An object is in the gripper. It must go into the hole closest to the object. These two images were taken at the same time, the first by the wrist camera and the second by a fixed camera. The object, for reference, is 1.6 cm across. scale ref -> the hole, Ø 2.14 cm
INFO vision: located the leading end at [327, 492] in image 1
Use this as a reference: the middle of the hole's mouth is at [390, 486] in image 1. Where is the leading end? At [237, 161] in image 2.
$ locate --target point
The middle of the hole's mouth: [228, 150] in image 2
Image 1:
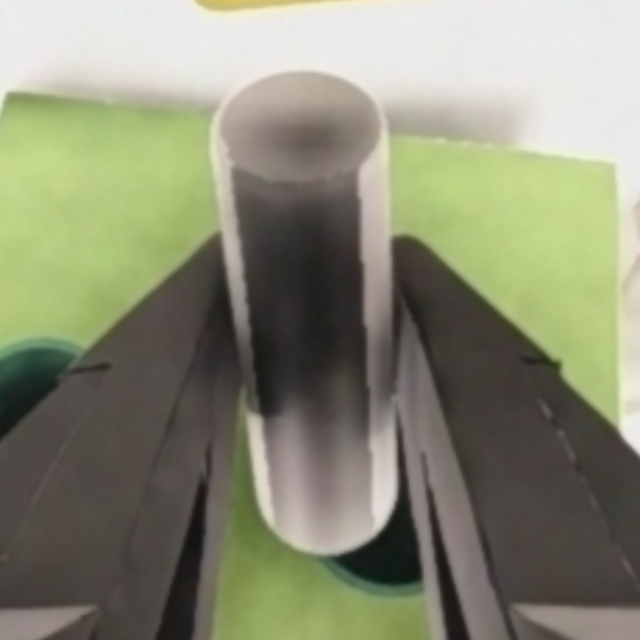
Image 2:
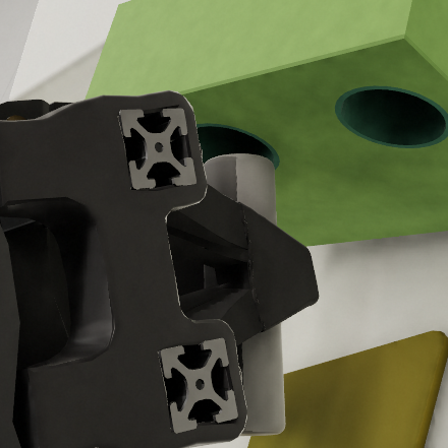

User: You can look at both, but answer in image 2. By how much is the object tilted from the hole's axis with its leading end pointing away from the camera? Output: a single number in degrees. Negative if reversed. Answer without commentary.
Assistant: -9
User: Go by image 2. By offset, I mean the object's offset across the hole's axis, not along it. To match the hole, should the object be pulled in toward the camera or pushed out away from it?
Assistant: Pushed out
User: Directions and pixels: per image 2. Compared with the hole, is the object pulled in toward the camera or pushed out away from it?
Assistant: Pulled in
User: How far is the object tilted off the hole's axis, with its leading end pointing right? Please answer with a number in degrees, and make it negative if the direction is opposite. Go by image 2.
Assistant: -17
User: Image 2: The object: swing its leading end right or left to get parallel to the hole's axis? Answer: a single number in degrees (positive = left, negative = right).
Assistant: -17
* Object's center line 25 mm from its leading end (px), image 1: [316, 355]
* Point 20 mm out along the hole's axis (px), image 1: [395, 441]
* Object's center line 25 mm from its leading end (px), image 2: [241, 273]
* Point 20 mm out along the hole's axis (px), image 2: [206, 228]
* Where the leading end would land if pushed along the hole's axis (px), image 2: [243, 139]
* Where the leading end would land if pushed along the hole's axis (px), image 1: [328, 503]
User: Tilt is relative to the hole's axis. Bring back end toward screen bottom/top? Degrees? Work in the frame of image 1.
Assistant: Toward screen bottom, 19°
